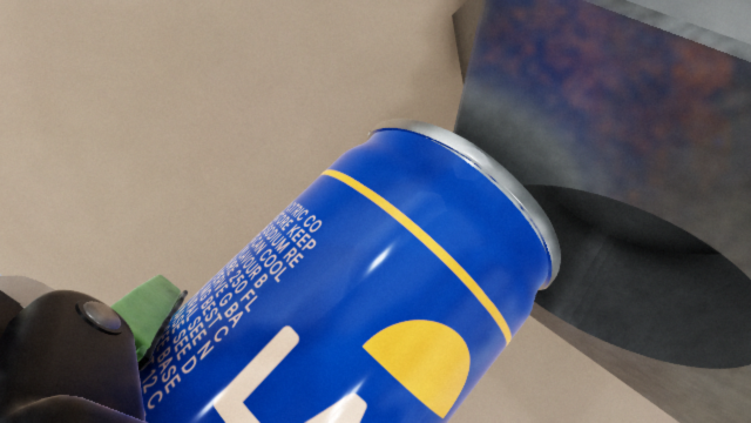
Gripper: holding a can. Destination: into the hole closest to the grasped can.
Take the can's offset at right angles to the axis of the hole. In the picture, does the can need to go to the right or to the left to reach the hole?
It needs to go to the right.

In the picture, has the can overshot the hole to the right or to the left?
It has overshot to the left.

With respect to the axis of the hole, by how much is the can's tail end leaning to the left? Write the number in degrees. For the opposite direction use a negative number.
4

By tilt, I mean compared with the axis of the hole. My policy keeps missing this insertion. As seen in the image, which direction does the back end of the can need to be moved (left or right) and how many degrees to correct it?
Right, 4 degrees

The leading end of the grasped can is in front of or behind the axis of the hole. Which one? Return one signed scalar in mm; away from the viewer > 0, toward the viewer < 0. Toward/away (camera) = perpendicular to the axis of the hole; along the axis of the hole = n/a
-3.6

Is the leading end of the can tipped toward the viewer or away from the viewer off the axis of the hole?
Toward
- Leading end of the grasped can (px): (457, 201)
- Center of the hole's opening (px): (585, 278)
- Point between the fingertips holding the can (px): (235, 394)
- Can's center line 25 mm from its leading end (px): (387, 279)
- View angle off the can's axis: 68°
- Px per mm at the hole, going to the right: 5.3
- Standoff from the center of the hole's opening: 2.3 mm
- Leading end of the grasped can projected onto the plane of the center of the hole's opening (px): (463, 194)
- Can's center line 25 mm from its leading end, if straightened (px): (392, 281)
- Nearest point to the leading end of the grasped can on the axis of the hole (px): (581, 287)
